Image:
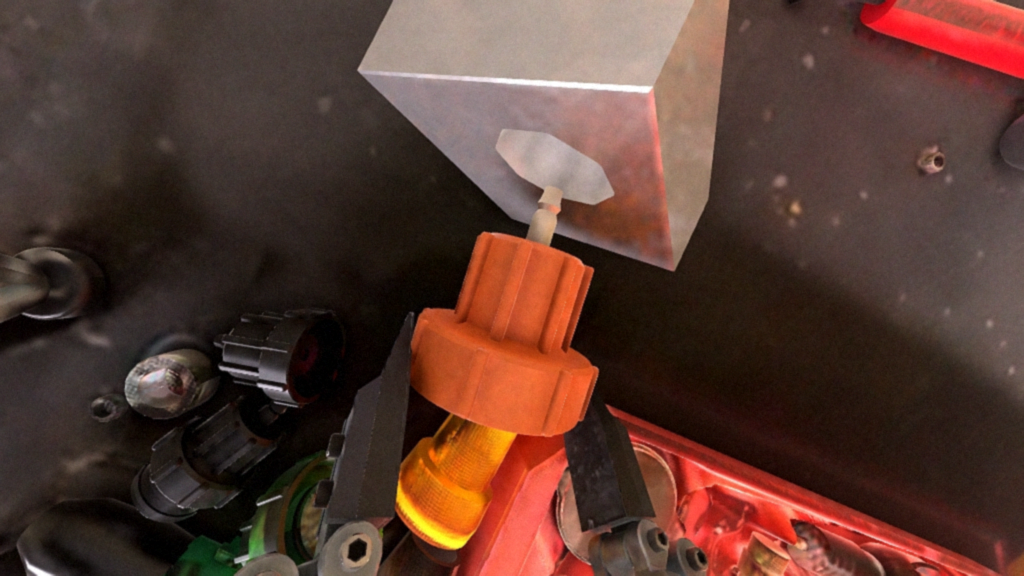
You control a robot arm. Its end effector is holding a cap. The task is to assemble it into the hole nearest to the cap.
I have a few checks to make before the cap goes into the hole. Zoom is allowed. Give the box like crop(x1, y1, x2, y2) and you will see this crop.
crop(300, 0, 770, 470)
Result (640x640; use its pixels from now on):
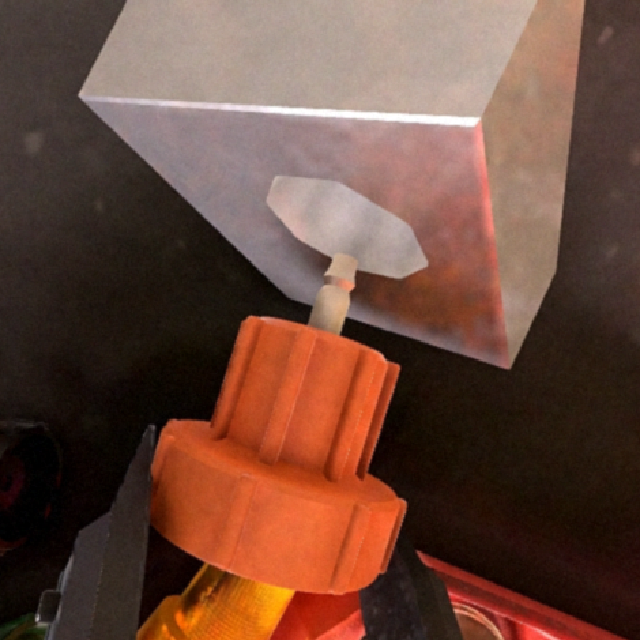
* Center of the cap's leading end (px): (346, 258)
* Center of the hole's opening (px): (344, 232)
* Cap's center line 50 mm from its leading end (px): (285, 449)
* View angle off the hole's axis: 68.0 degrees
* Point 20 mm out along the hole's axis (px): (308, 306)
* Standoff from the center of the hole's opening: 5 mm
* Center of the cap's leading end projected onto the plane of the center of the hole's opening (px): (354, 242)
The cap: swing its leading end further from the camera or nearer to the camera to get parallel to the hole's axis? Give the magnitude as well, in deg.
Further, 3.8 degrees
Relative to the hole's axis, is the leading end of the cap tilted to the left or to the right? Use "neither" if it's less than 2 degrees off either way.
Left
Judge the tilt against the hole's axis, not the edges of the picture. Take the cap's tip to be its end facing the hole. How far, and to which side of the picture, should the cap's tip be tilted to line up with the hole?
8.6° to the right
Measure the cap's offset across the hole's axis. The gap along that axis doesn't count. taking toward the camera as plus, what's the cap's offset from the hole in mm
-2 mm
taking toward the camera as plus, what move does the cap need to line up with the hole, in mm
+2 mm
